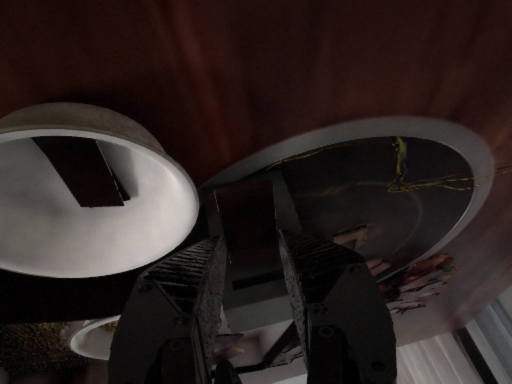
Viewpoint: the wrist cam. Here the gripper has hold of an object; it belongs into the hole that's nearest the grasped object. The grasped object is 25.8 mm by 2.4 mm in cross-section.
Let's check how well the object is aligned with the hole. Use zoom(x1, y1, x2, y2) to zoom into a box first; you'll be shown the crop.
zoom(160, 130, 340, 310)
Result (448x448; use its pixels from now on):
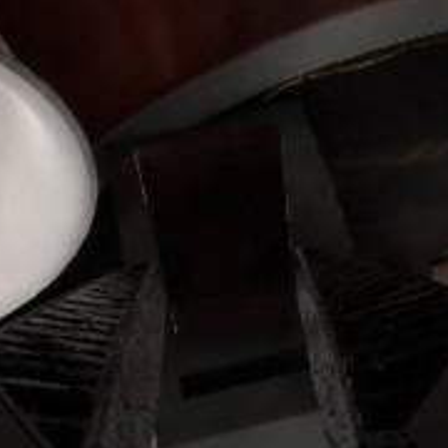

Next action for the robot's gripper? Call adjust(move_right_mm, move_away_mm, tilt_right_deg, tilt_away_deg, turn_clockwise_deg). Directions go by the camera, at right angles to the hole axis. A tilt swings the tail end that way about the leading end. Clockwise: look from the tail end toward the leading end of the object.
adjust(0.9, -9.4, 1, -8, -3)

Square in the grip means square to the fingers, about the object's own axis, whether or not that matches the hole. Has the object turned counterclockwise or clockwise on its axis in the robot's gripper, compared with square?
counterclockwise

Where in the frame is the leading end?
(236, 326)

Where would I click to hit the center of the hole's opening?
(246, 372)

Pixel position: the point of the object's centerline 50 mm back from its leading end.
(212, 162)

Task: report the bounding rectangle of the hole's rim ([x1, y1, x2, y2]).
[177, 345, 316, 399]

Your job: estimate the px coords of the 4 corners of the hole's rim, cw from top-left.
(177, 376), (309, 345), (316, 367), (182, 399)

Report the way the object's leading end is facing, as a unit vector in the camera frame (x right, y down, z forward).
[0.08, 0.71, 0.70]

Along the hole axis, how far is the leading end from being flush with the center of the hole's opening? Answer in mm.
2.7 mm

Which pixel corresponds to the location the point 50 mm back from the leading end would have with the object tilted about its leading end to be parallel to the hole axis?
(219, 193)

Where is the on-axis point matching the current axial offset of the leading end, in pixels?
(246, 366)

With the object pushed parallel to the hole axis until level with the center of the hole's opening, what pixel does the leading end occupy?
(237, 331)

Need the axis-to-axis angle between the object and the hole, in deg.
8°

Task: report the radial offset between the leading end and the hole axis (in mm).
9.5 mm
